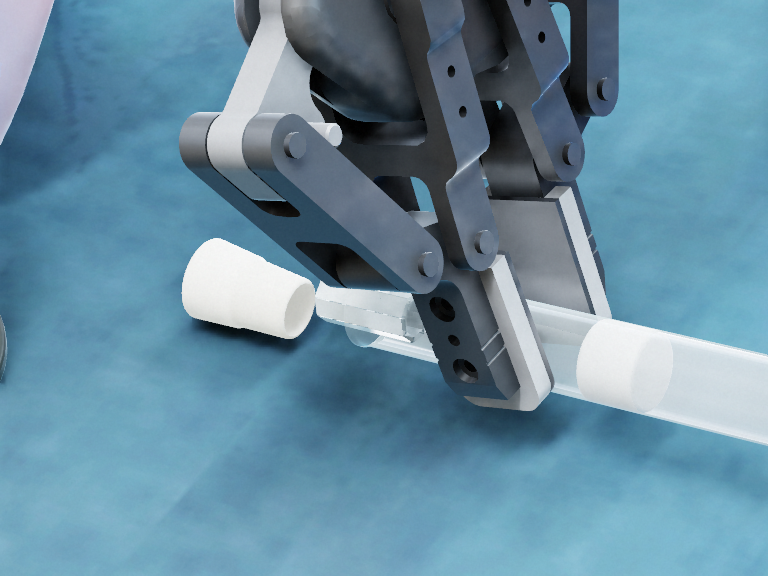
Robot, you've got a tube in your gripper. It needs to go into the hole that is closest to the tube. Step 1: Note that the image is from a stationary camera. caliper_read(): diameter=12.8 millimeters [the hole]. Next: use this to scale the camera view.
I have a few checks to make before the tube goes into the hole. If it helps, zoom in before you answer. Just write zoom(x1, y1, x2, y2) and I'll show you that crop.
zoom(240, 200, 450, 410)
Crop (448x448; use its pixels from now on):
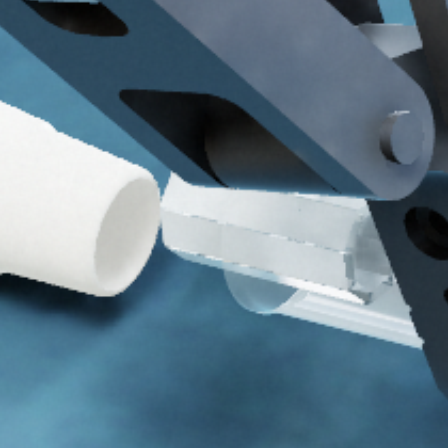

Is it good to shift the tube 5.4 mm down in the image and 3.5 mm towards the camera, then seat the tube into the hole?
No. Tilt the tube's tail end 4° down in the image and 7° away from the camera, pivoting on its leading end. Then make that move, and push it straight in.
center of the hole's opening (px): (127, 234)
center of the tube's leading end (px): (192, 204)
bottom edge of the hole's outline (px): (107, 291)
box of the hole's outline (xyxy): [93, 177, 159, 291]
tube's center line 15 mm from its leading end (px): (304, 231)
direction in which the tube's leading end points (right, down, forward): [-0.81, -0.19, 0.55]
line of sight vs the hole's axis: 62°
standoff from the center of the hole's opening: 4.6 mm
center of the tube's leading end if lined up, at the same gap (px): (162, 246)
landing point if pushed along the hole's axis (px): (157, 192)
